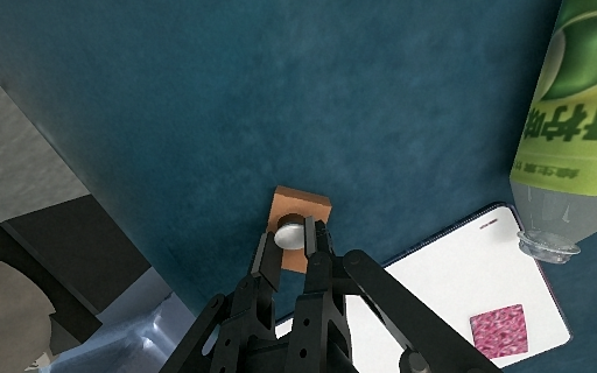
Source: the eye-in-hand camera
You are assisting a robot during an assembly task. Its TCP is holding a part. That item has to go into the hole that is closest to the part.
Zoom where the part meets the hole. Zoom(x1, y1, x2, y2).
zoom(240, 170, 360, 290)
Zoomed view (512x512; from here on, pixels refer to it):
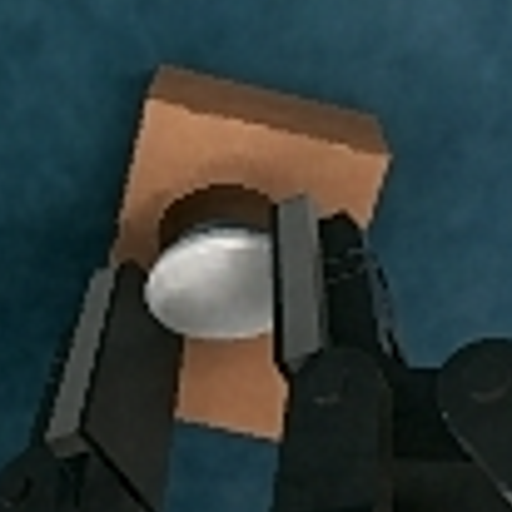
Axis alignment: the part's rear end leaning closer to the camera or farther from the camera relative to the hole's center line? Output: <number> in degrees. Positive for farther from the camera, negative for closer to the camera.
22
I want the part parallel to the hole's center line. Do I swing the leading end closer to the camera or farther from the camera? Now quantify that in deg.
22° farther
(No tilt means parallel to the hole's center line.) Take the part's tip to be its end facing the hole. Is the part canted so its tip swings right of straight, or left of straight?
Left
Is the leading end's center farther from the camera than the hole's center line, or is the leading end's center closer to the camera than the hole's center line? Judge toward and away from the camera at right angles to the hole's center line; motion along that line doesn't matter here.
Closer
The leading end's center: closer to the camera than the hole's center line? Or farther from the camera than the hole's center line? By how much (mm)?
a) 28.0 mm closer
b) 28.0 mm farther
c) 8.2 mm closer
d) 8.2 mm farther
c
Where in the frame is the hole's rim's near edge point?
(231, 184)
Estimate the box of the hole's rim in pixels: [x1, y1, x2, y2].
[152, 184, 298, 314]
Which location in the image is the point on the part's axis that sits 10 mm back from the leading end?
(228, 300)
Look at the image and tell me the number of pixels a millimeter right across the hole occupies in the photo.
4.9
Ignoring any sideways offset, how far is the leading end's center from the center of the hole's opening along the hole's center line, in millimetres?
15.0 mm
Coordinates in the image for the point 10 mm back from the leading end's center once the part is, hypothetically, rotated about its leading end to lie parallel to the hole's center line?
(222, 283)
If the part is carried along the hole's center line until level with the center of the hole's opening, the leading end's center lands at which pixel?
(228, 214)
